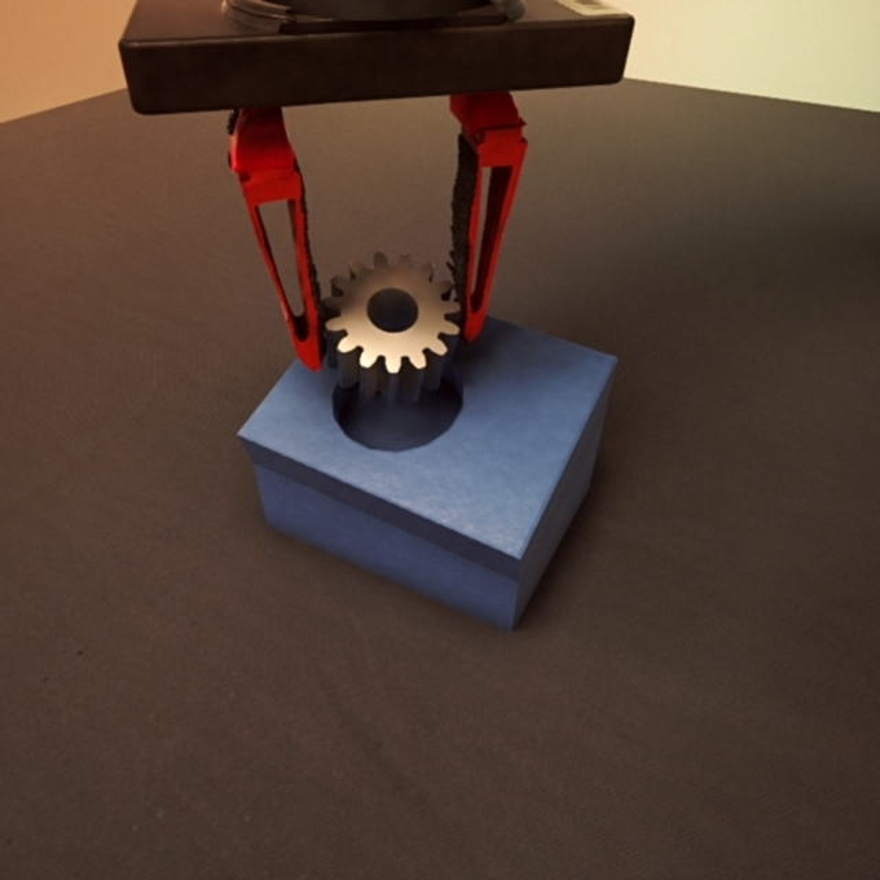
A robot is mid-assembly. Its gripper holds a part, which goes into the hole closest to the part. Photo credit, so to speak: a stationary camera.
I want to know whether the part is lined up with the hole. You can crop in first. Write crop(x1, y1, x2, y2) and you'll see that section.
crop(260, 210, 560, 510)
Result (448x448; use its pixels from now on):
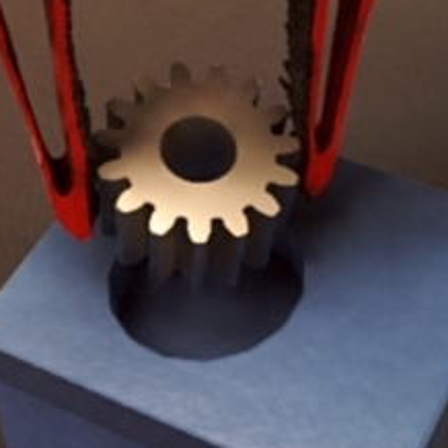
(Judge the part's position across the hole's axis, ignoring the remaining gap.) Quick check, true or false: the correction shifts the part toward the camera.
True
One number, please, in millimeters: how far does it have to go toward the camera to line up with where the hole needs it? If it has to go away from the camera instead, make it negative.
+14.3 mm
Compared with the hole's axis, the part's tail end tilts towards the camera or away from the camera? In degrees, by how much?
15° towards
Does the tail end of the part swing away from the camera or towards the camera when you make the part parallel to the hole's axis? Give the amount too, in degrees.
15° away
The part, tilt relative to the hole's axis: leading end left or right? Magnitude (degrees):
8° left
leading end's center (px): (192, 208)
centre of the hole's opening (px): (205, 276)
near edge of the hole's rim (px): (222, 358)
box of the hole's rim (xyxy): [107, 201, 304, 360]
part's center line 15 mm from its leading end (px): (196, 174)
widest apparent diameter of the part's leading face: 188 px
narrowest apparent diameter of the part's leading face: 166 px
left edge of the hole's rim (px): (107, 296)
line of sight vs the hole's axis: 38°
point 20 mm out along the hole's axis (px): (193, 218)
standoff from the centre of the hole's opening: 7.2 mm
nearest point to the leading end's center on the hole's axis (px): (201, 257)
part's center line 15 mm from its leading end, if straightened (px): (183, 162)
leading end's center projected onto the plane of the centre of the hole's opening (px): (196, 228)
